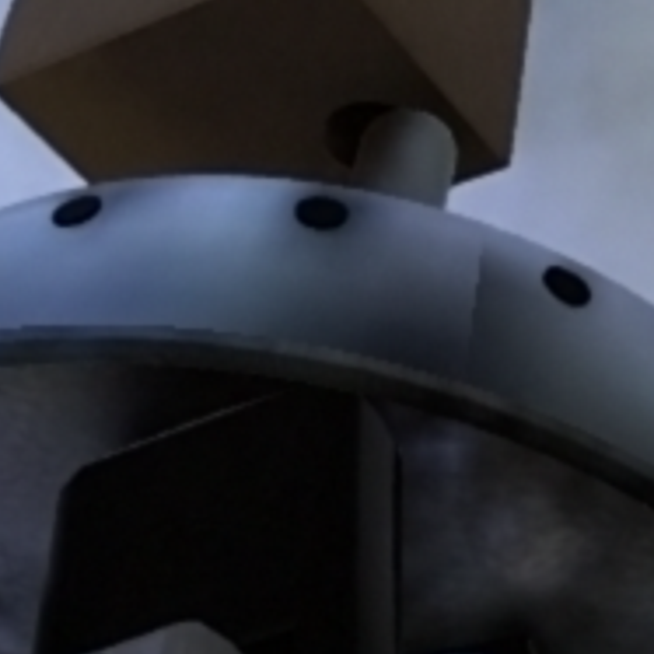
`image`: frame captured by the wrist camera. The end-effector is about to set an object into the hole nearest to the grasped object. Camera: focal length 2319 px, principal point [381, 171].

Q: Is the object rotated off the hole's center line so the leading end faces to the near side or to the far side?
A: Far side
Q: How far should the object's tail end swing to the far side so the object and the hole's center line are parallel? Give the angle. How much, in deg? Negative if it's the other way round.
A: +6
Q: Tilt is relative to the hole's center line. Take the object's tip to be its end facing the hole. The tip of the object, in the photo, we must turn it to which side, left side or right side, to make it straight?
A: left
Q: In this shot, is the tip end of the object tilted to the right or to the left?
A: It's tilted to the right.
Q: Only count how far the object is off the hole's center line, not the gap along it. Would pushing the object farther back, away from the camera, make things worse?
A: No
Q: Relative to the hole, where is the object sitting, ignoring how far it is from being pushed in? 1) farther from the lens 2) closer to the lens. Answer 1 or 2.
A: 2
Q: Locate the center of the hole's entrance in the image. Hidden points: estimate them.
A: [375, 139]
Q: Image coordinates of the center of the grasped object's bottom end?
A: [411, 138]
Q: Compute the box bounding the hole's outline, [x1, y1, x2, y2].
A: [321, 101, 428, 175]
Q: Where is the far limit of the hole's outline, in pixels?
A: [369, 174]
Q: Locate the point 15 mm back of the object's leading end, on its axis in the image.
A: [380, 268]
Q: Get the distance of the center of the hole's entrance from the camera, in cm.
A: 19.0 cm
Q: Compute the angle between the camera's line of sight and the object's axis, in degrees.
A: 42
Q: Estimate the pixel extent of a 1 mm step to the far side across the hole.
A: 8.1
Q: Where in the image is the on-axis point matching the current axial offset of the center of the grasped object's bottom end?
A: [371, 158]
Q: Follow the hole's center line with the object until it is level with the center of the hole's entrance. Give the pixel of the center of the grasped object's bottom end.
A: [414, 118]
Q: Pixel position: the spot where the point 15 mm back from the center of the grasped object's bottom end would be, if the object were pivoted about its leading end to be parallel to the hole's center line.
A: [386, 282]
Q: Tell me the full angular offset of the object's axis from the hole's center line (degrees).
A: 6
